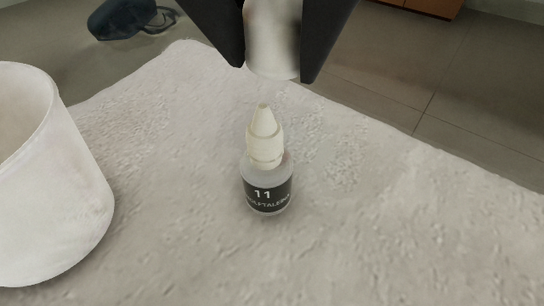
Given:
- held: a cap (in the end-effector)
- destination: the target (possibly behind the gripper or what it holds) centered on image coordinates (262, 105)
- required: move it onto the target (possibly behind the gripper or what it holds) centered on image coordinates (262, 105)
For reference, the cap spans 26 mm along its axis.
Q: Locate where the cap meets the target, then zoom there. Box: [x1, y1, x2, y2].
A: [180, 0, 370, 190]
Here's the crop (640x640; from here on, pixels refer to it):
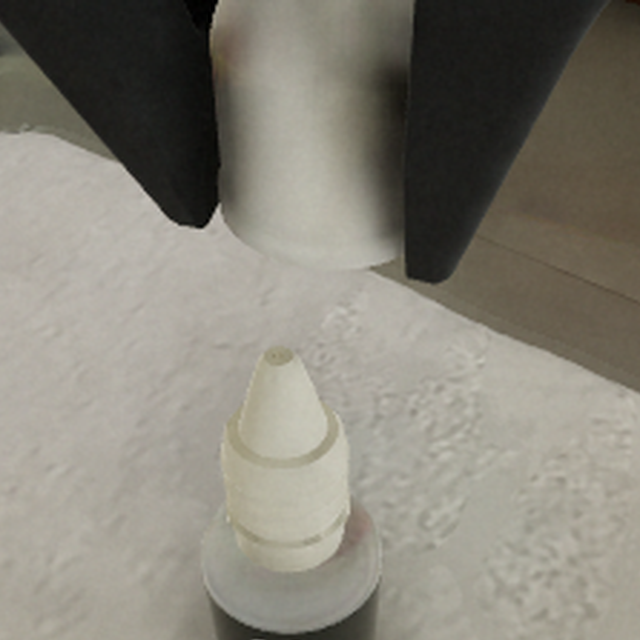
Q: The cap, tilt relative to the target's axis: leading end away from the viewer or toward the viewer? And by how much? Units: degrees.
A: Away, 2.4 degrees
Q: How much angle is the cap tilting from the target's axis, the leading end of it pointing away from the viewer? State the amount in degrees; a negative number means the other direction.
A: 2.4
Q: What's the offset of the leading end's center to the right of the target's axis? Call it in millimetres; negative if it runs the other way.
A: 5
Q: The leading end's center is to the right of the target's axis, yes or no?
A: Yes
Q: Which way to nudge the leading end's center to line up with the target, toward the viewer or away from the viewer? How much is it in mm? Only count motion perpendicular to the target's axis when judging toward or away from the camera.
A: Toward, 6 mm
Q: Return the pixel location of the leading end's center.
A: x=330, y=202
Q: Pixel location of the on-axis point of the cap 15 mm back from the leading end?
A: x=335, y=22
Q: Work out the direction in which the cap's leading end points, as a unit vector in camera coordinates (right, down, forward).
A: [0.00, 0.60, 0.80]
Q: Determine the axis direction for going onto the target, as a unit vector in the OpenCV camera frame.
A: [-0.01, 0.63, 0.77]
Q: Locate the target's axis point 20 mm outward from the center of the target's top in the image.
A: x=274, y=153
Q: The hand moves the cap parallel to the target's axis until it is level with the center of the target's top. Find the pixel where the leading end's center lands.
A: x=327, y=317
